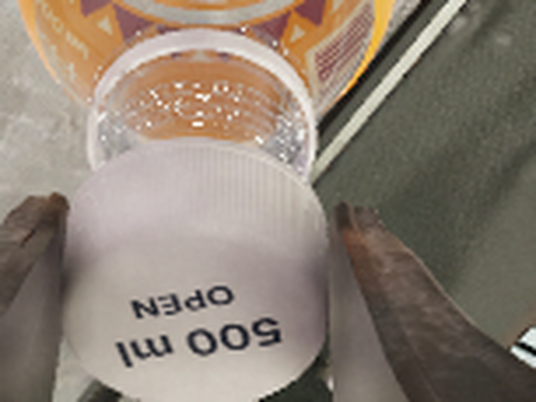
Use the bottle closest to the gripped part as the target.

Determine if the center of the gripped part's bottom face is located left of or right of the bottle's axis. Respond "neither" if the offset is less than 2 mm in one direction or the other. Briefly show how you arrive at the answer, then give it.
Leading end at (196, 238), bottle at (196, 205)
Gap along the axis ≈ 6.6 mm
Pushed straight on, it lands at (197, 203)
Its miss has a component of 0.9 px right
Scale that way ≈ 8.34 px/mm
Offset = 0.9 / 8.34 = 0.1 mm
Answer: neither
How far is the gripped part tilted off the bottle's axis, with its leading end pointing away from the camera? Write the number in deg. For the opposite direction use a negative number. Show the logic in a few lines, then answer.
Leading end at (196, 238)
10 mm back along its center line: (194, 300)
If it were straight, that would be at (195, 295)
The difference has a component of 4.9 px away from the camera
At about 6.84 px/mm, that's 4.9 / 6.84 = 0.7 mm
Its rear end leans asin(0.7 / 10) = 4° that way, so its leading end points towards the camera
Answer: -4
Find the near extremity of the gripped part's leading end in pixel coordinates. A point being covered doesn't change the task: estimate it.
(199, 136)
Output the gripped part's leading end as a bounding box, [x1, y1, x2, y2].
[66, 137, 327, 327]
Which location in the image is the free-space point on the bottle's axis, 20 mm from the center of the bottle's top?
(193, 318)
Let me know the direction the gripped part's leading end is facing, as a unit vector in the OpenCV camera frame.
[0.02, -0.64, 0.77]
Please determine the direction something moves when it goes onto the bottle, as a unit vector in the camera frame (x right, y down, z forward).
[0.02, -0.58, 0.81]
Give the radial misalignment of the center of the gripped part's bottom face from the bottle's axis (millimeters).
0.2
